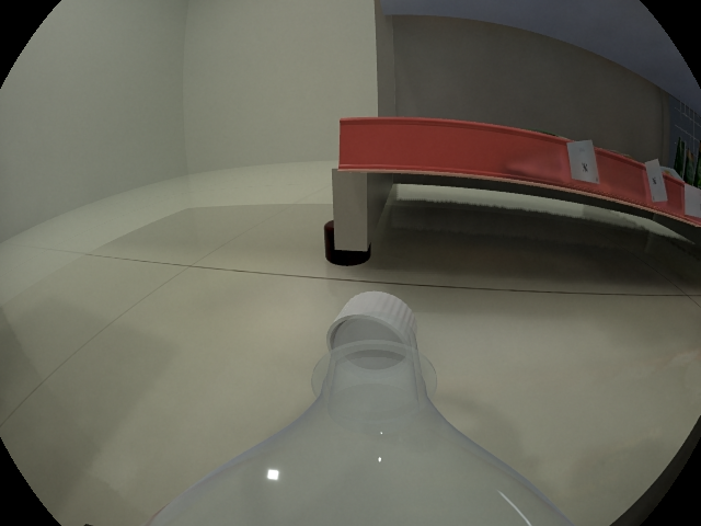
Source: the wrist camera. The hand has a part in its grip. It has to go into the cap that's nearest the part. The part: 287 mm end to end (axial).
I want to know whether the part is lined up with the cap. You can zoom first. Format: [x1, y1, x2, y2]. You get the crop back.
[150, 156, 520, 526]
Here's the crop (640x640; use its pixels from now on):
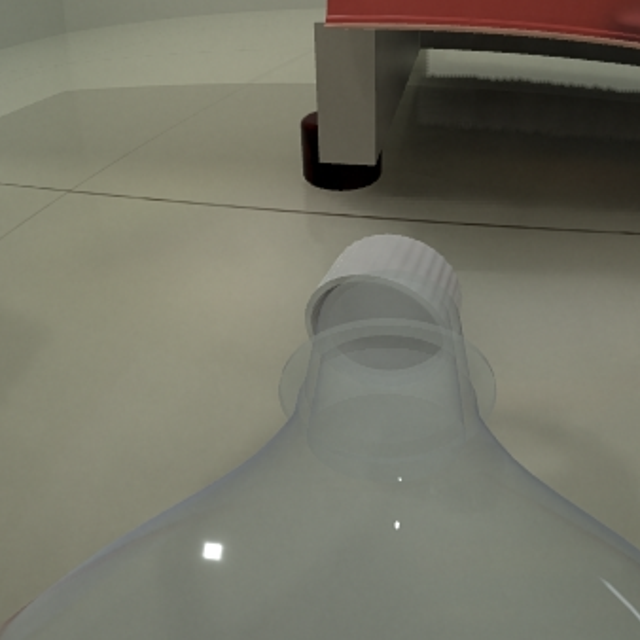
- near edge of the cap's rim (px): (396, 288)

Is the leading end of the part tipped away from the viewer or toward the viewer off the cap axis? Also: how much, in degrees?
5 degrees away

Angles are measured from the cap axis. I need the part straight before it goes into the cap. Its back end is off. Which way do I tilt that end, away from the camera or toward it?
Away from the camera.
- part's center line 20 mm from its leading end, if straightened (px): (350, 412)
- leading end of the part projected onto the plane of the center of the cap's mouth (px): (396, 311)

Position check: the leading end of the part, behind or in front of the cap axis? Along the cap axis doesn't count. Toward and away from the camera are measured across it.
in front
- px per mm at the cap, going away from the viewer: 3.5

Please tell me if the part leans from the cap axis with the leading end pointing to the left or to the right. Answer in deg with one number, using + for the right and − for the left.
-14
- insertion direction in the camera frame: [0.34, -0.39, 0.85]

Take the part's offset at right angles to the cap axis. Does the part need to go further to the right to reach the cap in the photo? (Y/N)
N
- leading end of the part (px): (389, 327)
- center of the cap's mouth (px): (374, 338)
